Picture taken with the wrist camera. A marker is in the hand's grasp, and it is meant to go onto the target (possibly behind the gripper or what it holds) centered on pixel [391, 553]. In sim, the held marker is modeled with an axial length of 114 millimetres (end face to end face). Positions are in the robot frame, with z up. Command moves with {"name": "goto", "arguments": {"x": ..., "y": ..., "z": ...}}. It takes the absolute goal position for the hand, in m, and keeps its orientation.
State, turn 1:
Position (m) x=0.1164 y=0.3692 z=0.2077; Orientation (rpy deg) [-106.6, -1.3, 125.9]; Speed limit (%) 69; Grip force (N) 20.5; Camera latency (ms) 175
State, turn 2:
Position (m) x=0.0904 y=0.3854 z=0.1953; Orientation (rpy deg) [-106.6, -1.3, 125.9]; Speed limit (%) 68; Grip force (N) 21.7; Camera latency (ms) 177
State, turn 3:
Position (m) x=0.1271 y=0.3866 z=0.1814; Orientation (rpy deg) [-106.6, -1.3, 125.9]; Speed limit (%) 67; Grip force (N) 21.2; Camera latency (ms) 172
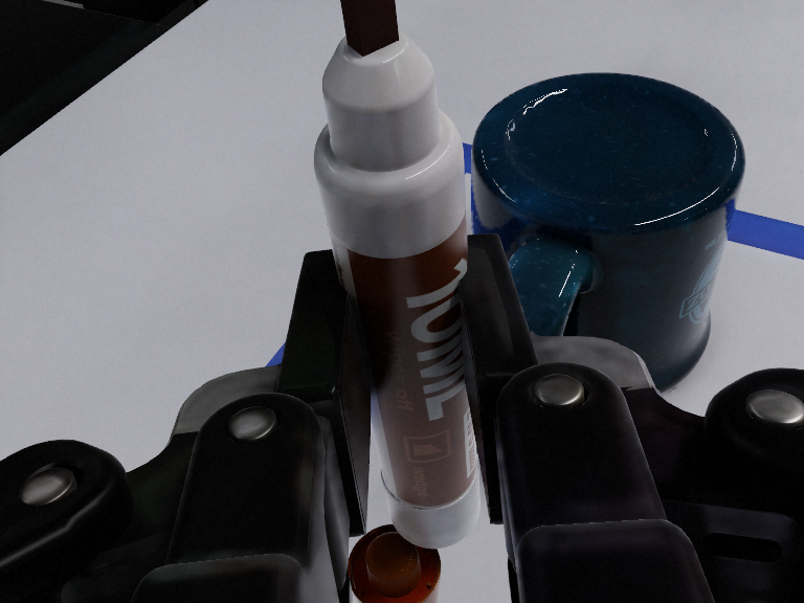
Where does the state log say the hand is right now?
x=0.1271 y=0.3866 z=0.1814
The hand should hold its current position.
{"name": "goto", "arguments": {"x": 0.1271, "y": 0.3866, "z": 0.1814}}
